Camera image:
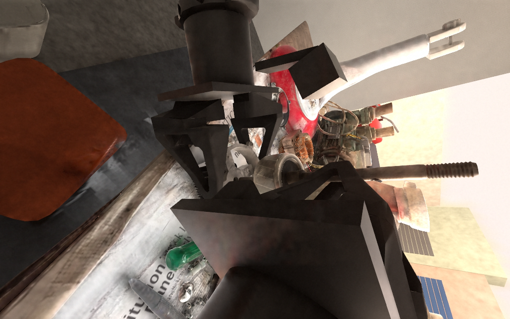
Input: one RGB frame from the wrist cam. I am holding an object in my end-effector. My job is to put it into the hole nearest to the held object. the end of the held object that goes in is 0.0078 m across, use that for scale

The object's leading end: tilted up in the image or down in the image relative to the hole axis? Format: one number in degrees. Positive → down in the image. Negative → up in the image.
0

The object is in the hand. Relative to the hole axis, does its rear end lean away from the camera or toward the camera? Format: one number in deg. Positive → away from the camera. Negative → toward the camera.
-9

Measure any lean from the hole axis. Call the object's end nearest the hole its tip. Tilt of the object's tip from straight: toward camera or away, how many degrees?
Away, 9°

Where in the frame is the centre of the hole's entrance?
(235, 180)

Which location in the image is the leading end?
(241, 180)

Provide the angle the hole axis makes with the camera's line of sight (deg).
49

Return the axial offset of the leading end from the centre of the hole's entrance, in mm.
4.4

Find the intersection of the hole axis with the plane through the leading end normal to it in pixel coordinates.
(238, 180)

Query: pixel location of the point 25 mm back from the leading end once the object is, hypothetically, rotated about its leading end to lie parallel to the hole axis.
(259, 179)

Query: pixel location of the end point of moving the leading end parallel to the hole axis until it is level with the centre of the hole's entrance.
(238, 180)
